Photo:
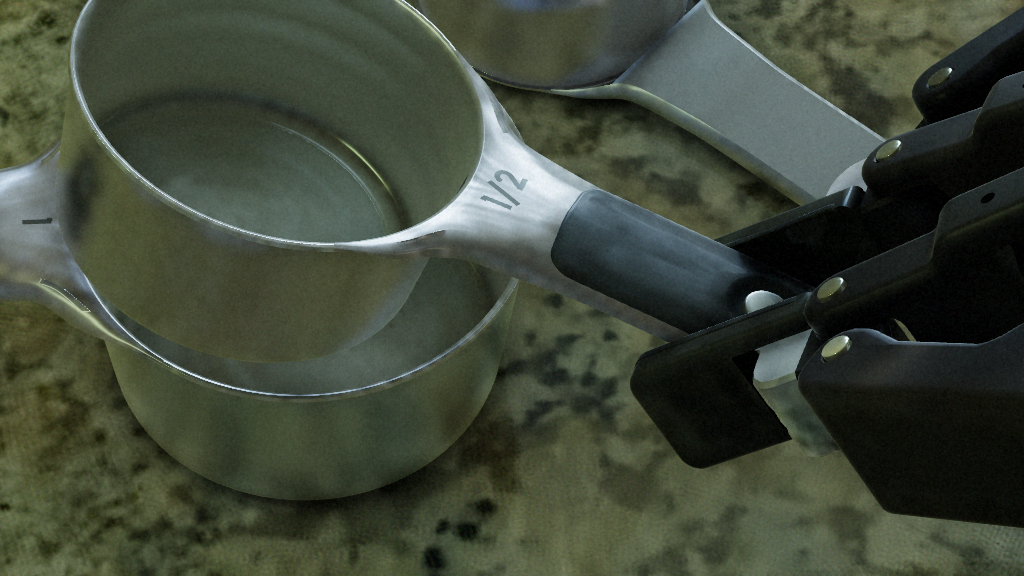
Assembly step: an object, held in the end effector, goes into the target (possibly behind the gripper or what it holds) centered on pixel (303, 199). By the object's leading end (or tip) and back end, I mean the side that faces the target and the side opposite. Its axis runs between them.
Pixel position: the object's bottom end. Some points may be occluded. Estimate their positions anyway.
[237, 227]

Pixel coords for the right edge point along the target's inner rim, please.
[530, 187]

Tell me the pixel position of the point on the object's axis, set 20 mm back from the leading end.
[263, 148]

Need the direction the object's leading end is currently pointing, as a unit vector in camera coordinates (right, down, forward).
[-0.29, 0.66, 0.69]

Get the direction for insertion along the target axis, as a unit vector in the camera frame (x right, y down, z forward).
[-0.04, 0.56, 0.83]

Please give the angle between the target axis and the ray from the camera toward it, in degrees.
36

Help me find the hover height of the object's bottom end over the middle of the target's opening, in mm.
11.9

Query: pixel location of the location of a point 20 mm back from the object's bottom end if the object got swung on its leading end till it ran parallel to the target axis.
[232, 159]

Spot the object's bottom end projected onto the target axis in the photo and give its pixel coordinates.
[301, 160]

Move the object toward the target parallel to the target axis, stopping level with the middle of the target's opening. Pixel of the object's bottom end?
[239, 265]

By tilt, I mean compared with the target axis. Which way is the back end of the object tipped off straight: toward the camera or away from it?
The back end is tipped away from the camera.

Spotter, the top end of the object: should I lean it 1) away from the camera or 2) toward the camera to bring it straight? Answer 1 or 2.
2

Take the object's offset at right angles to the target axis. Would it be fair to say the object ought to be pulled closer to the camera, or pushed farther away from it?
pushed

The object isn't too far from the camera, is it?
No, it isn't.

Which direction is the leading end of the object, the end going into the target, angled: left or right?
left

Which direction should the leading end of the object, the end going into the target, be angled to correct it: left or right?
right
